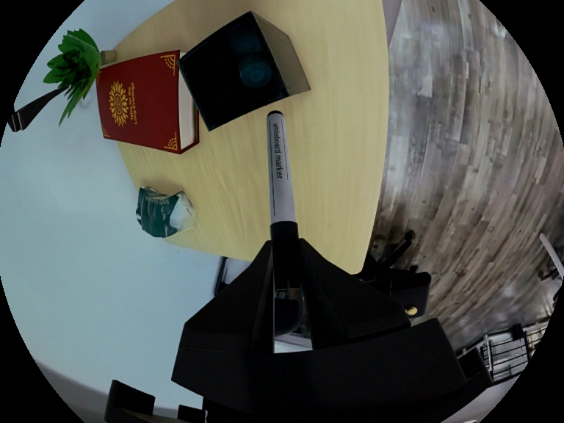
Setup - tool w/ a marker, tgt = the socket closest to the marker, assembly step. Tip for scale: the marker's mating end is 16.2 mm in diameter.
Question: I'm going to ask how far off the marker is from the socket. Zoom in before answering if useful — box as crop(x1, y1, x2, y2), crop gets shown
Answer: crop(190, 40, 330, 180)
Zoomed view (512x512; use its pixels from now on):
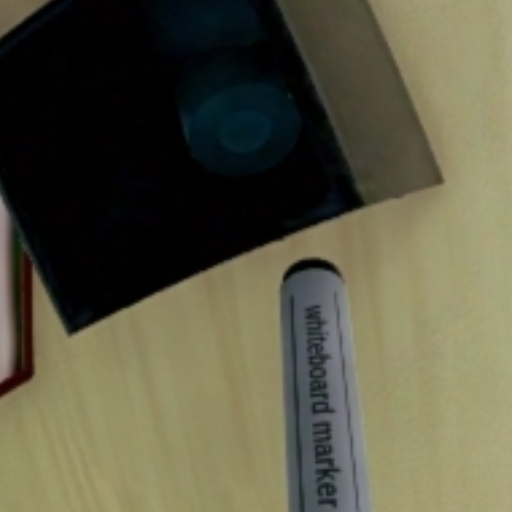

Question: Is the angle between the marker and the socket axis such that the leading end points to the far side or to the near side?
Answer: far side

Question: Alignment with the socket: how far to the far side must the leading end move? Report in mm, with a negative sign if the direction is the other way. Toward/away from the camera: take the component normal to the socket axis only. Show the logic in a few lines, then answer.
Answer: Leading end at x=312, y=277, socket at x=245, y=131
Gap along the axis ≈ 87.2 mm
Pushed straight in, it lands at x=244, y=115
Its miss has a component of 15.1 px to the near side
Scale that way ≈ 2.42 px/mm
Offset = 15.1 / 2.42 = 6.2 mm
So: 6.2

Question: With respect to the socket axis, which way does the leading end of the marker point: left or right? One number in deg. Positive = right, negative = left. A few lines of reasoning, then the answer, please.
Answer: Leading end at x=312, y=277
50 mm back along its center line: x=324, y=430
If it were straight, that would be at x=372, y=433
The difference has a component of 44.1 px left
At about 4.83 px/mm, that's 44.1 / 4.83 = 9.1 mm
Its back end leans asin(9.1 / 50) = 10° that way, so its leading end points right
So: 10
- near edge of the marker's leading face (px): x=304, y=256
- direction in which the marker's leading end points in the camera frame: [-0.07, -0.91, 0.40]
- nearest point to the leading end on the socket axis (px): x=312, y=296
